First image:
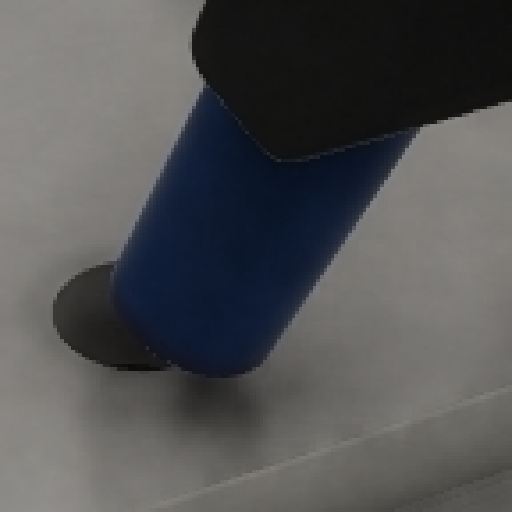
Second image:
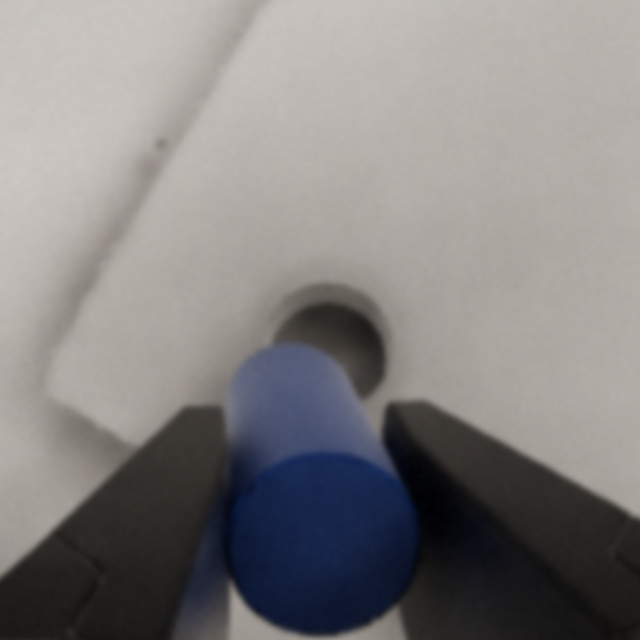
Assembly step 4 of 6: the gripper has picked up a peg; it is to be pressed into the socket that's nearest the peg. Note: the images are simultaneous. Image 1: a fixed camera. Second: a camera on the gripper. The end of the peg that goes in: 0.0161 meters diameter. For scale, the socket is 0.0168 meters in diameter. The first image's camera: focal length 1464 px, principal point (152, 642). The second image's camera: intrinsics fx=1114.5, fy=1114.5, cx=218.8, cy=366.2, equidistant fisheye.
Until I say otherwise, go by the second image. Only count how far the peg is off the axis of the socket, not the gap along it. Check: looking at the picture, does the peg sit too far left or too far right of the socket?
Too far left

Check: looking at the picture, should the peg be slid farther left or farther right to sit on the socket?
Farther right

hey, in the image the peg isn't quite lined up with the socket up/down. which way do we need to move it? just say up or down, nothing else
up

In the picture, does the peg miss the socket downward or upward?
It misses downward in the picture.

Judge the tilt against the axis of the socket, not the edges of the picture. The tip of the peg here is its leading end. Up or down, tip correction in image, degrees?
Down 20°

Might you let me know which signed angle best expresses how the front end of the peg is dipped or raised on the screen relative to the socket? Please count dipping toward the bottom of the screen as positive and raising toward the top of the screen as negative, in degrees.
-20°

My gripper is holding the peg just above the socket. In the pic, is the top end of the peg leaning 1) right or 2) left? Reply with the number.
1
